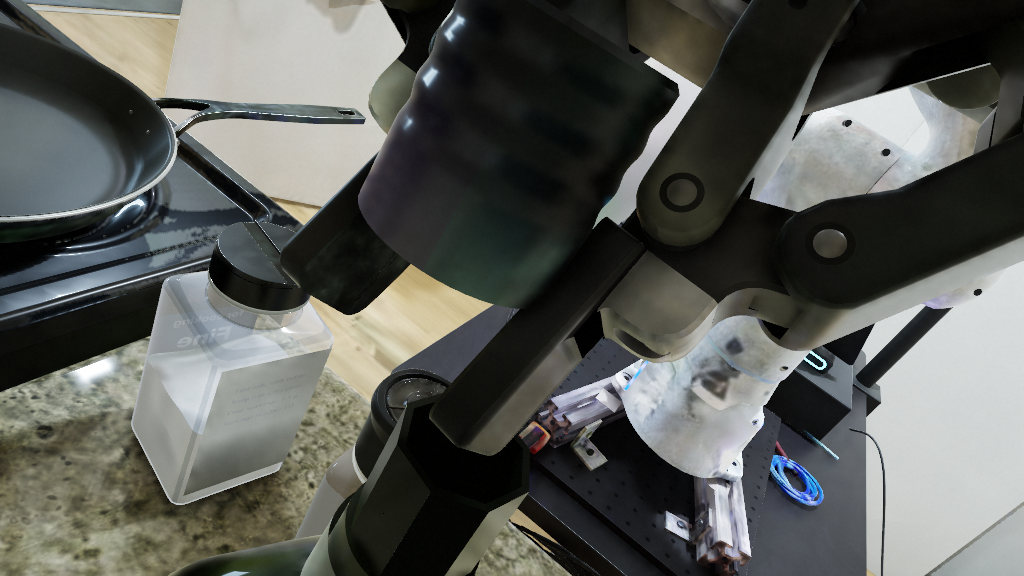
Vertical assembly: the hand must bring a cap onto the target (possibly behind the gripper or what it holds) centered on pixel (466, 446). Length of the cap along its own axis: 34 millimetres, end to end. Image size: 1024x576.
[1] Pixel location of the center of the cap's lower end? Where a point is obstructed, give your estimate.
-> (457, 242)
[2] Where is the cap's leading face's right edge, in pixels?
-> (548, 297)
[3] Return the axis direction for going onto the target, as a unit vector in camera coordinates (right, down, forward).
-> [-0.43, 0.76, 0.49]
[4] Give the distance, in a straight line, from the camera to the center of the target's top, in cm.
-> 11.9 cm
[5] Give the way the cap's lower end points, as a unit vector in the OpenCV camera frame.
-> [-0.49, 0.79, 0.37]
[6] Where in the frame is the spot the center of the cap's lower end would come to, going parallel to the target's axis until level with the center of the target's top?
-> (378, 402)
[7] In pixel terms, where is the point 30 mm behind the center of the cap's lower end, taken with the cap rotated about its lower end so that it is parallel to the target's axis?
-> (552, 49)
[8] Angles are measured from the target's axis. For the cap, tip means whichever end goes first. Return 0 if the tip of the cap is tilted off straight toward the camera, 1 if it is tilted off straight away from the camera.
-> 0
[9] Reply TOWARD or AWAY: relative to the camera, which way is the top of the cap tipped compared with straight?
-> AWAY
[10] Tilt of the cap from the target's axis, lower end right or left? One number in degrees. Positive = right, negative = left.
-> -3
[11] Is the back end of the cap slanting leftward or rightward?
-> It slants rightward.
